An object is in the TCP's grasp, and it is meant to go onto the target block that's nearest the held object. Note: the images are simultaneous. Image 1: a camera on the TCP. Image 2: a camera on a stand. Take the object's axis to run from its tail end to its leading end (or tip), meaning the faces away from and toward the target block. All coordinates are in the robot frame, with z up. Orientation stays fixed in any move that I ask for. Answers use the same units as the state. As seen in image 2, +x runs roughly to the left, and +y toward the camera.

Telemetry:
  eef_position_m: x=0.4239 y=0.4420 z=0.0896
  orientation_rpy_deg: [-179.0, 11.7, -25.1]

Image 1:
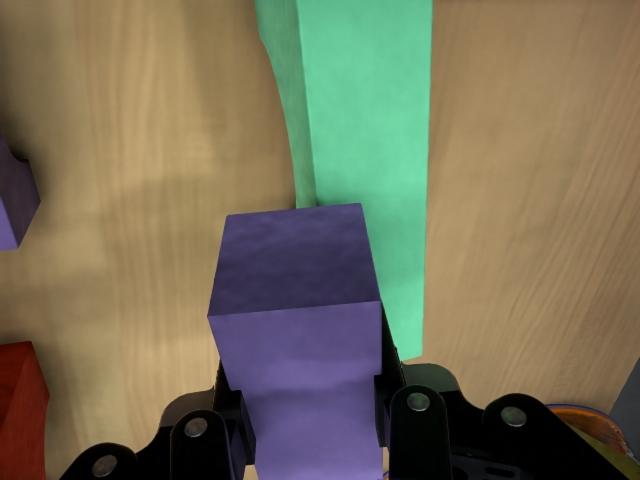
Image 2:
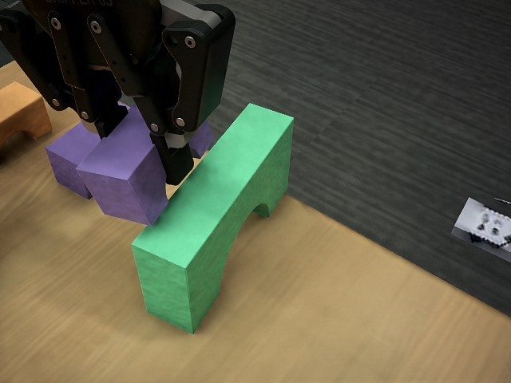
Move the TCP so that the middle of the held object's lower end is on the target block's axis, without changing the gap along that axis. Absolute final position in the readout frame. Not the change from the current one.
x=0.3876 y=0.4286 z=0.0896
